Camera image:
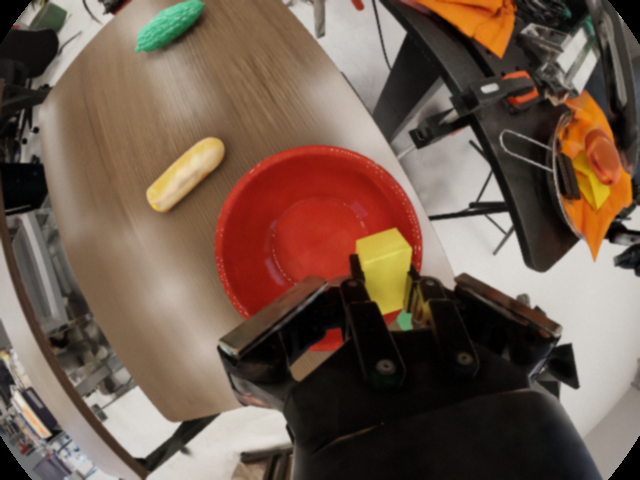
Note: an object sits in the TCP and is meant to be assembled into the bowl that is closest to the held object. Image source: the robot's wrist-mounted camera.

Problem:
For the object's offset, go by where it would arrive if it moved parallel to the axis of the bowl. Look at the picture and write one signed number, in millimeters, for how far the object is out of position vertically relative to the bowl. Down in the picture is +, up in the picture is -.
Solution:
+1.8 mm
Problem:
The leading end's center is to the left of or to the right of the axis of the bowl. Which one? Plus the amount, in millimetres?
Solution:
41.8 mm right
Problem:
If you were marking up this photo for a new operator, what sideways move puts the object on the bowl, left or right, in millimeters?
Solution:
Left, 41.8 mm
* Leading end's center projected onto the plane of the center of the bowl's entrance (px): (372,258)
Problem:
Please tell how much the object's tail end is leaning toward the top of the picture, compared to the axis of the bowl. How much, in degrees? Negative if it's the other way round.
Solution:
-13
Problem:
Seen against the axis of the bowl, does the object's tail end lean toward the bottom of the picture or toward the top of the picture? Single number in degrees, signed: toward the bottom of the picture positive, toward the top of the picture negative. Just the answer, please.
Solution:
+13
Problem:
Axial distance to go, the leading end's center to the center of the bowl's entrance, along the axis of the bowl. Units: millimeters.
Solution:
Unclear from nearly end-on: probably 3 to 23 mm. A side view would settle it.
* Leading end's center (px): (374,260)
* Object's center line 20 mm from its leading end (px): (378,273)
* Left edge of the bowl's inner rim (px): (220,253)
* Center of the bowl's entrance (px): (314,255)
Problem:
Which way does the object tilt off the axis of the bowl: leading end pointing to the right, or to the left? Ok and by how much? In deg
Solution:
0°
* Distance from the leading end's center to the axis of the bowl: 41.9 mm
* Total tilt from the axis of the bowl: 13°
